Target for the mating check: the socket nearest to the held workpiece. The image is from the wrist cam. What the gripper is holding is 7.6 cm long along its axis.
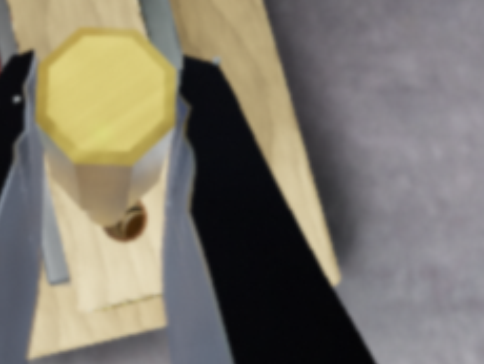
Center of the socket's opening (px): [124, 217]
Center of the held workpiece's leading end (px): [106, 206]
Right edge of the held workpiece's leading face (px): [127, 206]
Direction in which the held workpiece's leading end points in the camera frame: [0.02, 0.28, 0.96]
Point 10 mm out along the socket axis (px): [118, 213]
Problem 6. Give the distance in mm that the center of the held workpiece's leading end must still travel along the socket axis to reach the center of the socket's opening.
Unclear when looking along the axis: probably 17 to 39 mm. A side view would settle it.
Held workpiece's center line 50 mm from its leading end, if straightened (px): [60, 172]
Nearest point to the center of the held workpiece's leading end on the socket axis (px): [105, 203]
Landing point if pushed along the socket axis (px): [124, 219]
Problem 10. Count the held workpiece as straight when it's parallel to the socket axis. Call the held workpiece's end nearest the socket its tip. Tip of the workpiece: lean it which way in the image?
Right
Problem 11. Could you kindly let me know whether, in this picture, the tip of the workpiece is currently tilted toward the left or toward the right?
The tip is tilted toward the left.
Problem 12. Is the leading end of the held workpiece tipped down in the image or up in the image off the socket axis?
Down
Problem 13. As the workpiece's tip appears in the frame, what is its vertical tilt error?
Tip tilted down
